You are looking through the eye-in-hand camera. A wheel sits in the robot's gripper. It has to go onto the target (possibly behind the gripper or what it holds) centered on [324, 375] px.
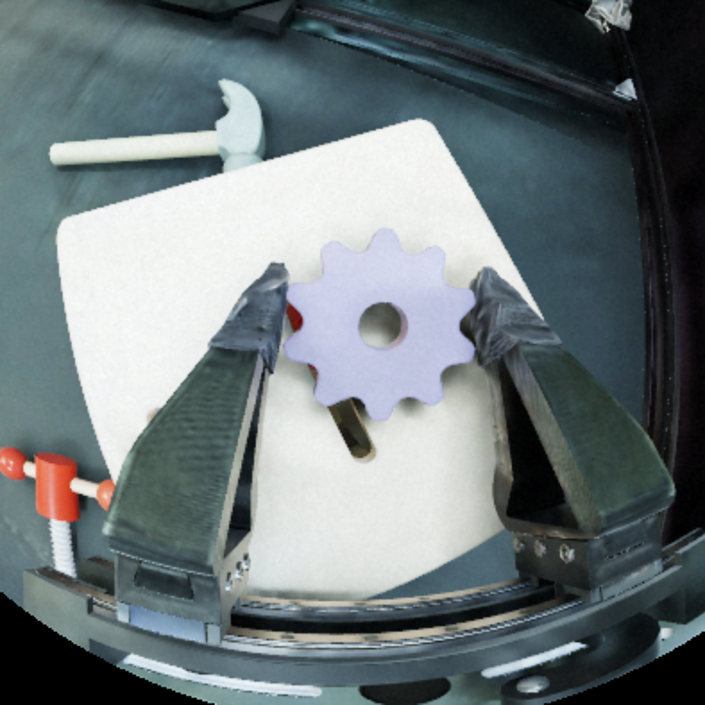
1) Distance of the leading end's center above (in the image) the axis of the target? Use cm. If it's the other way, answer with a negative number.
1.53
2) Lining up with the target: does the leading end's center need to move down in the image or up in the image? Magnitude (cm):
1.53 cm down
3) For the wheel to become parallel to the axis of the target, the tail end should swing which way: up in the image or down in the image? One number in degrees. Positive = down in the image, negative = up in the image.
-12
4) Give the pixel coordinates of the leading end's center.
(378, 324)
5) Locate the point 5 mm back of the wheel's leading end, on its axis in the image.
(381, 325)
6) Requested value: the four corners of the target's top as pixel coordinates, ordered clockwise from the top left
(53, 218), (428, 114), (612, 447), (200, 641)
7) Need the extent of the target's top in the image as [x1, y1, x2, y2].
[53, 114, 612, 641]
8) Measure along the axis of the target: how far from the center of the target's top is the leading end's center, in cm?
Hard to tell from nearly end-on: probably 0.20 to 1.60 cm. A side view would settle it.
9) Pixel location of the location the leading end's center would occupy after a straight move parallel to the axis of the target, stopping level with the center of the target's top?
(373, 328)
